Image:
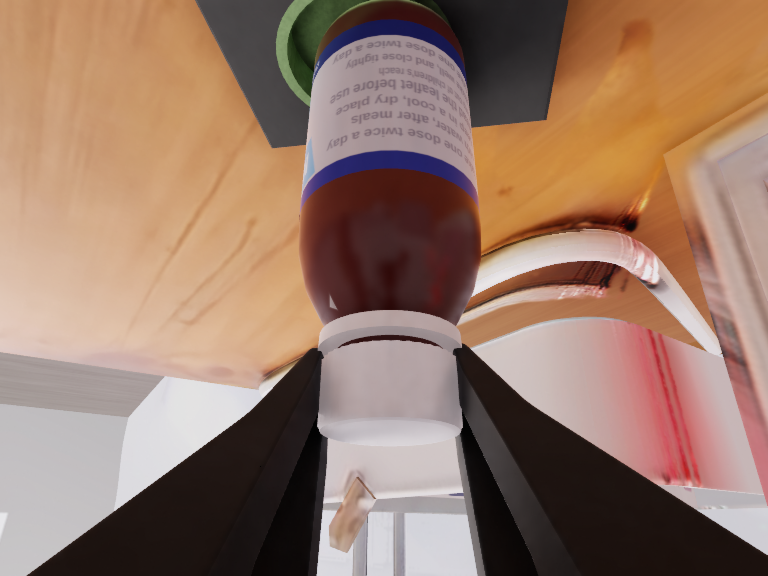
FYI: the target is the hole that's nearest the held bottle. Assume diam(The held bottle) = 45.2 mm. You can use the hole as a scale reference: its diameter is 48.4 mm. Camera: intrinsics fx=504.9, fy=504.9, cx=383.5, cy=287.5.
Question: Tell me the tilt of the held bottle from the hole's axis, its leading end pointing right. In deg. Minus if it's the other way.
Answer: 0
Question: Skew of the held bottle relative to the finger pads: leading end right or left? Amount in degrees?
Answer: Right, 2°
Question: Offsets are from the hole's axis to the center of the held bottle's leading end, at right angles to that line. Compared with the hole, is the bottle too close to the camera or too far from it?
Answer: Too close
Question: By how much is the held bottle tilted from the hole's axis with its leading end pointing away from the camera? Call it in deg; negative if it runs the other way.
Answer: 1
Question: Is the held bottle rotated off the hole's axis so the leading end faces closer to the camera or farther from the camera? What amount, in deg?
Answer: Farther, 1°
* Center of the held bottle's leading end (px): [389, 62]
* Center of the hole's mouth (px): [366, 61]
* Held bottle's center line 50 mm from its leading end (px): [389, 193]
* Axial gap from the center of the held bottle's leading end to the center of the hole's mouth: 1 mm
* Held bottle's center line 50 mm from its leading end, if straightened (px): [388, 195]
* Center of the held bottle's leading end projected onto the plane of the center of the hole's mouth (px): [389, 59]
